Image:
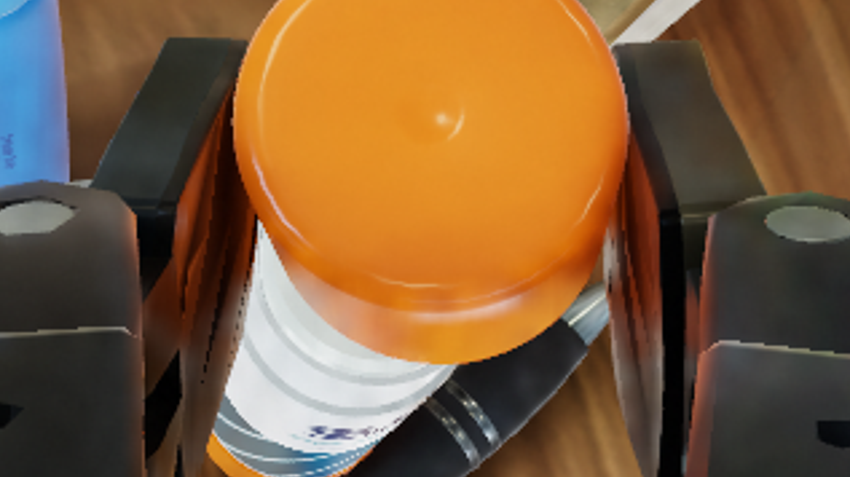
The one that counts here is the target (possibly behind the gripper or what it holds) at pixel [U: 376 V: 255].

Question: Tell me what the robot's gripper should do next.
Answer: Swing the held cap's top 10.0° to the right, pivoting on its lower end. Shift the held cap 0.0023 m toward the top of the picture. Then push it straight on.
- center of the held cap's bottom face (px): [436, 194]
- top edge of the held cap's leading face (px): [434, 31]
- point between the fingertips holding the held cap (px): [435, 159]
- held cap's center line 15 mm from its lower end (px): [437, 148]
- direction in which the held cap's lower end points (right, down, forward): [0.03, 0.37, 0.93]
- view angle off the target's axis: 15.0°

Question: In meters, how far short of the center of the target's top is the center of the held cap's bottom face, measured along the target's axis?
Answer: Can't tell exactly when looking along the axis: roughly 0.0310 to 0.0500 m. A look from the side would help.
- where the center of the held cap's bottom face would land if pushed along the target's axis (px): [374, 278]
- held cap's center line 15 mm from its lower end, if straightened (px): [472, 144]
